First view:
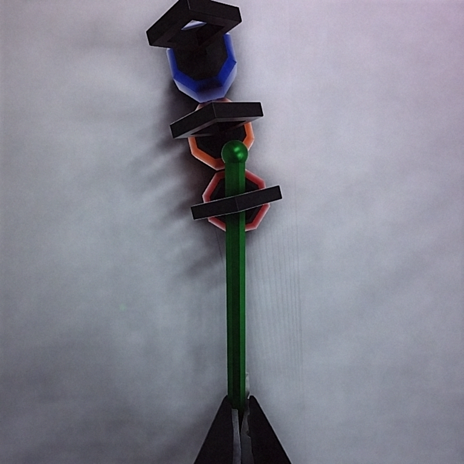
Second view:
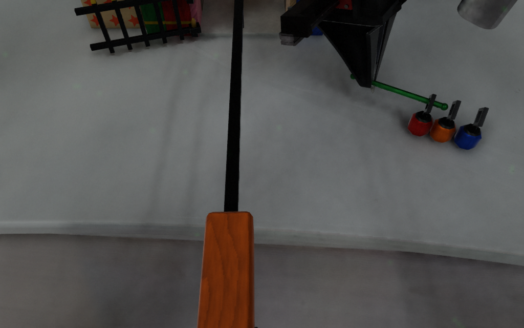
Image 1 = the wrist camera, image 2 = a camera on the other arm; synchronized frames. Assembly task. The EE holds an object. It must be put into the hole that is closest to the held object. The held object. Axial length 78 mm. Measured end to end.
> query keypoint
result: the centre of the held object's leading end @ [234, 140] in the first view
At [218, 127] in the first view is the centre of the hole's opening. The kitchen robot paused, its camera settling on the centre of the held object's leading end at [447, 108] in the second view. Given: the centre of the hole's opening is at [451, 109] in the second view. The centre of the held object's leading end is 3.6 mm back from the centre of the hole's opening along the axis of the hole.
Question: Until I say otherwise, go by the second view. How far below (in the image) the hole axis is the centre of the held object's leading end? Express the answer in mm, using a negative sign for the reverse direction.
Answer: -0.5

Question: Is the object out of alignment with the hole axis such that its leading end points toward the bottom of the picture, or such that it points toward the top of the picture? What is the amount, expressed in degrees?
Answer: 4 deg down

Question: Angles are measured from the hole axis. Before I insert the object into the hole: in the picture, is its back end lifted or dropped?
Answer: Lifted

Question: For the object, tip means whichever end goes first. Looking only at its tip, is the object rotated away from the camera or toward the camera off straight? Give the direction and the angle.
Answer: Toward the camera, 13°

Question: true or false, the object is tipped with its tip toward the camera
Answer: true

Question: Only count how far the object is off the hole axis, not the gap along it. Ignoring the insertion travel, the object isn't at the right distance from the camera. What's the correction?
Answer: Move it farther from the camera.

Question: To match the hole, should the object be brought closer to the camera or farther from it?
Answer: Farther
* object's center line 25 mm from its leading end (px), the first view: [235, 262]
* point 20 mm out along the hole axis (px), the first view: [241, 222]
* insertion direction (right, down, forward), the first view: [-0.24, -0.97, -0.10]
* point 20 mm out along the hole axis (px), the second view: [424, 102]
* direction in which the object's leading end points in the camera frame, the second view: [0.82, 0.40, -0.41]
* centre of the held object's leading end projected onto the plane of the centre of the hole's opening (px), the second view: [453, 109]
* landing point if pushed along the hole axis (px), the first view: [230, 121]
